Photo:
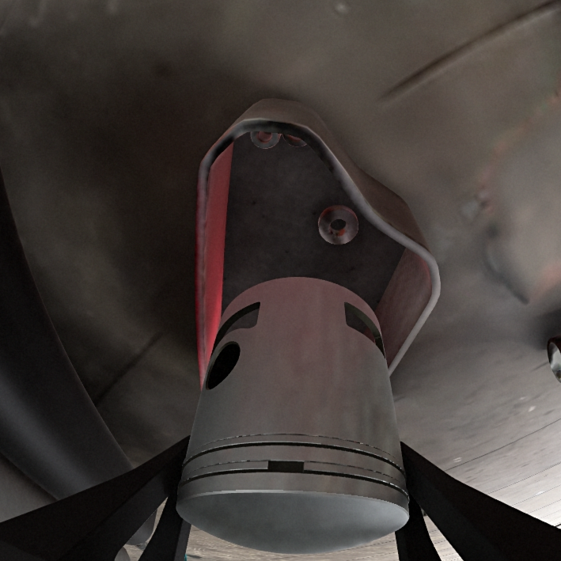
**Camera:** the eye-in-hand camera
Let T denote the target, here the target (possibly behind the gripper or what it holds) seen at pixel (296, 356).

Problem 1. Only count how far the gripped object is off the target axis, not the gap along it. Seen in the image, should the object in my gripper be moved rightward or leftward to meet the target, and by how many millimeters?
Leftward, 1 mm

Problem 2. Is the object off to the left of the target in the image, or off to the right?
It's off to the right.

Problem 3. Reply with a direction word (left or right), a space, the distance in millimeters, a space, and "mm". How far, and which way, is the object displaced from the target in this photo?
right 1 mm

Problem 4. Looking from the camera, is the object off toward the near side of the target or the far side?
Near side

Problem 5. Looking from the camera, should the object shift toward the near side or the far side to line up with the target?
Far side

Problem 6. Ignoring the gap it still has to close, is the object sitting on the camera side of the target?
Yes
